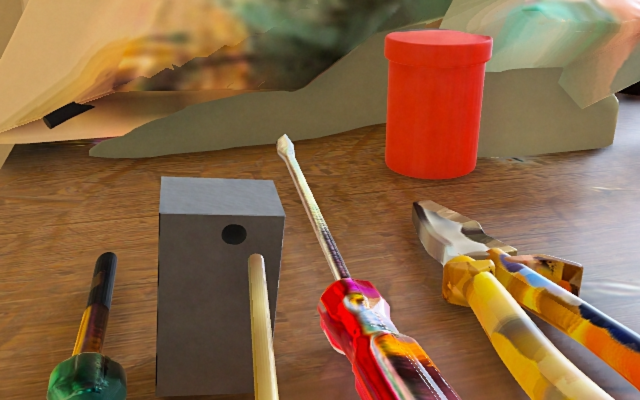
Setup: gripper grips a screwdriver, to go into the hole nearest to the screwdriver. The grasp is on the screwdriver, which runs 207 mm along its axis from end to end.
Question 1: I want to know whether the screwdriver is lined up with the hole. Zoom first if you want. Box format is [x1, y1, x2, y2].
[190, 180, 330, 320]
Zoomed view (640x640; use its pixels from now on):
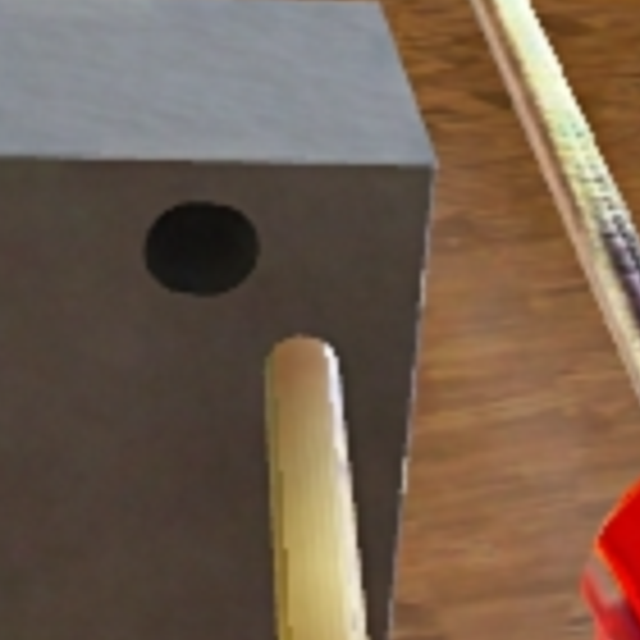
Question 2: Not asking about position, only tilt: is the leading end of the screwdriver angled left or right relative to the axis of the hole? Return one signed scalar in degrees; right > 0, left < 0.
6
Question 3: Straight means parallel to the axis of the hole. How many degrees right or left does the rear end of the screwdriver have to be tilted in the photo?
6° right.
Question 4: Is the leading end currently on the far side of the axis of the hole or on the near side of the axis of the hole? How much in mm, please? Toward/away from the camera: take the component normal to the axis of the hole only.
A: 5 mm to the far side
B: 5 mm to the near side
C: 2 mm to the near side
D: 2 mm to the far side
C
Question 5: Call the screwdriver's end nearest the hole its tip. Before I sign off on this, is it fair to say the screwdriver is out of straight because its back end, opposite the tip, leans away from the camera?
No
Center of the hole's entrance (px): [201, 249]
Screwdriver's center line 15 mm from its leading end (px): [297, 477]
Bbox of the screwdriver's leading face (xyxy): [264, 333, 338, 399]
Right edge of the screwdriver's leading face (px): [338, 360]
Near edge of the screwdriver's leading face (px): [295, 333]
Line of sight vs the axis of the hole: 26 degrees
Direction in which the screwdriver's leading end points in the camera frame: [-0.07, -0.33, 0.94]
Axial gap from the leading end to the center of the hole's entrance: 23 mm
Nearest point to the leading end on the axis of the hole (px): [230, 410]
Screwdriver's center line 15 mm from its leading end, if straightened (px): [329, 490]
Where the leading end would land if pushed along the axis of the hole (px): [266, 210]
